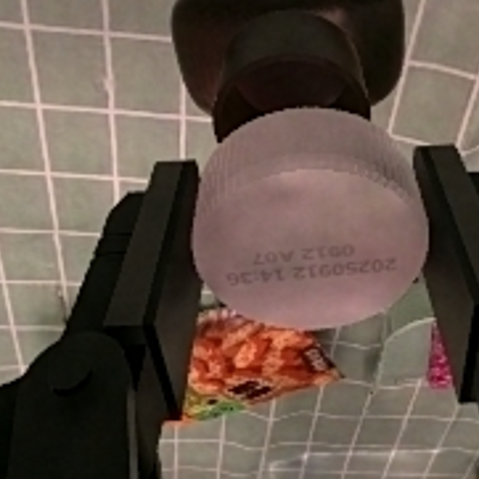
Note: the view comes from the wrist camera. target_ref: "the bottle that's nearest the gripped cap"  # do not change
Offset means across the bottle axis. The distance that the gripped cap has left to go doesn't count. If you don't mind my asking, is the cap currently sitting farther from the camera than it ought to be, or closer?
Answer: farther
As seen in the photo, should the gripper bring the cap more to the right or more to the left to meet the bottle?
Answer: It should bring it more to the left.
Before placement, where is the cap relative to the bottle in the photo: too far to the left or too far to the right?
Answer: It's too far to the right.
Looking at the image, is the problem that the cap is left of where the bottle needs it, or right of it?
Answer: It's right of it.
